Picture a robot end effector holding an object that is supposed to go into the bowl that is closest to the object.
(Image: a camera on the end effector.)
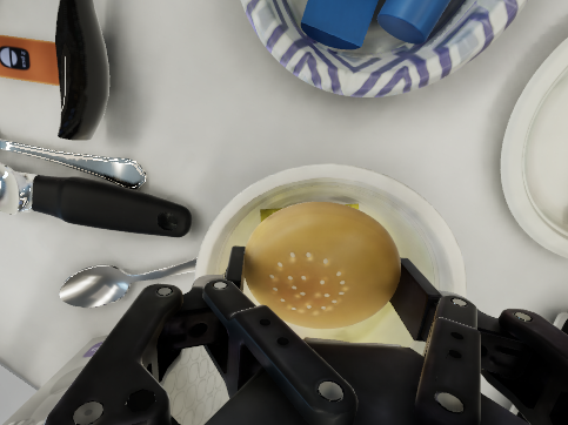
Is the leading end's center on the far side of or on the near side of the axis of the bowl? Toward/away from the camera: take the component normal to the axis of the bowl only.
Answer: Near side
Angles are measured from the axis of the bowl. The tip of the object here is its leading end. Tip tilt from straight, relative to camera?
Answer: 20° toward the camera.
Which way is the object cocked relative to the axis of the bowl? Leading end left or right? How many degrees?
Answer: 2 degrees right
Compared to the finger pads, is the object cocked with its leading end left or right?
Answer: Right
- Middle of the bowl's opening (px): (321, 297)
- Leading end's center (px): (318, 265)
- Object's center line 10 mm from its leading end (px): (318, 279)
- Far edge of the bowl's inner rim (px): (327, 394)
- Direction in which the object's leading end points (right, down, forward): [0.14, -0.61, 0.78]
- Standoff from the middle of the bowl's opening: 21.9 mm
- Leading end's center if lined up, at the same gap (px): (323, 318)
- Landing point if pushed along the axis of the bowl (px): (317, 250)
